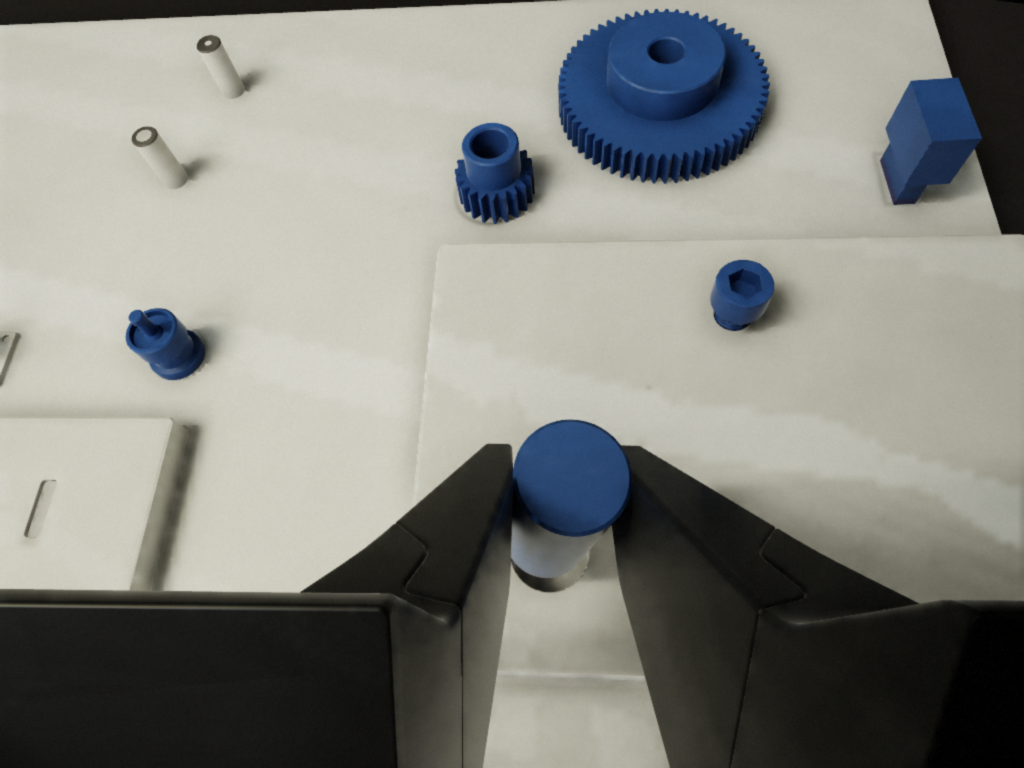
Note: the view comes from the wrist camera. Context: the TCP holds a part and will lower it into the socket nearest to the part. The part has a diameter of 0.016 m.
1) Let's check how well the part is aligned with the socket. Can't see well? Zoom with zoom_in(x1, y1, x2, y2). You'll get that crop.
zoom_in(450, 410, 670, 630)
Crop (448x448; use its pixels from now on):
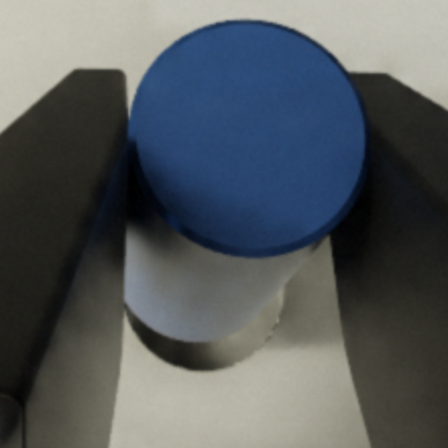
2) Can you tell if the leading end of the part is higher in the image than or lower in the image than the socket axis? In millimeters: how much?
Higher, 0.1 mm
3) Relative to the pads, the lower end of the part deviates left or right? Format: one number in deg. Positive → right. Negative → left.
-0.6
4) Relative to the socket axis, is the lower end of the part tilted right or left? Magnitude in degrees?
Left, 6.0°
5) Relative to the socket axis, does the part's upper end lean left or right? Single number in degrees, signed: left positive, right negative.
-6.0
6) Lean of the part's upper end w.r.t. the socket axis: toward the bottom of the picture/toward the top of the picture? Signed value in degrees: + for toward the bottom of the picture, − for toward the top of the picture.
3.8
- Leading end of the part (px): (195, 257)
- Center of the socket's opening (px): (202, 287)
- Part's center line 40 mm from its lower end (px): (236, 164)
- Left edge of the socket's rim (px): (122, 289)
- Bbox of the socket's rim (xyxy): [123, 209, 283, 370]
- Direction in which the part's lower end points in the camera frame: [-0.03, 0.37, 0.93]
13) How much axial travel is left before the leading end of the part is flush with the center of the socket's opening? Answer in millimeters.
Unclear when looking along the axis: about 4 to 21 mm. A side view would settle it.
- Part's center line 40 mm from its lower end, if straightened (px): (177, 129)
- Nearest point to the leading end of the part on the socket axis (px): (199, 259)
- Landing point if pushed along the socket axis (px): (199, 286)
